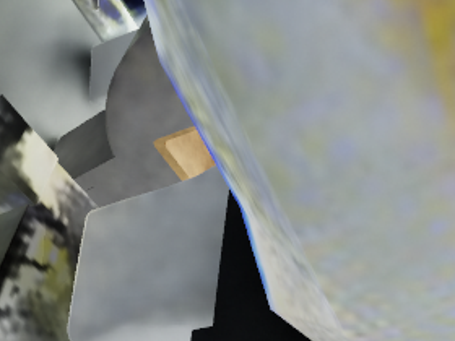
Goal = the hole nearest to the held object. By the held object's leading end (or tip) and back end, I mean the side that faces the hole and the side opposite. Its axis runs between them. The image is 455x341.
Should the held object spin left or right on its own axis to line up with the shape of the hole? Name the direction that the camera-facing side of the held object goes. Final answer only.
left

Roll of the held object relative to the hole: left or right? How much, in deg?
right, 3°

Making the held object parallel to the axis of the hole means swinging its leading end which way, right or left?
right

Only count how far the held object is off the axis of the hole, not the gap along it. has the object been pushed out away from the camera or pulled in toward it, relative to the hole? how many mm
pulled in toward the camera, 4.0 mm

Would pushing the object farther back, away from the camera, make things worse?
No

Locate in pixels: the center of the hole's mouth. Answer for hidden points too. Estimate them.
(273, 151)

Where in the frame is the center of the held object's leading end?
(212, 206)

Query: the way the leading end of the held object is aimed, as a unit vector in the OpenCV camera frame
[-0.10, -0.79, 0.60]

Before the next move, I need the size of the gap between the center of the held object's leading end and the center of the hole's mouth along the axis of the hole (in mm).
30.6 mm

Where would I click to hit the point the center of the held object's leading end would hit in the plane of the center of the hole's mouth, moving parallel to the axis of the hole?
(230, 133)

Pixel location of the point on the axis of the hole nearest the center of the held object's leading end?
(260, 225)
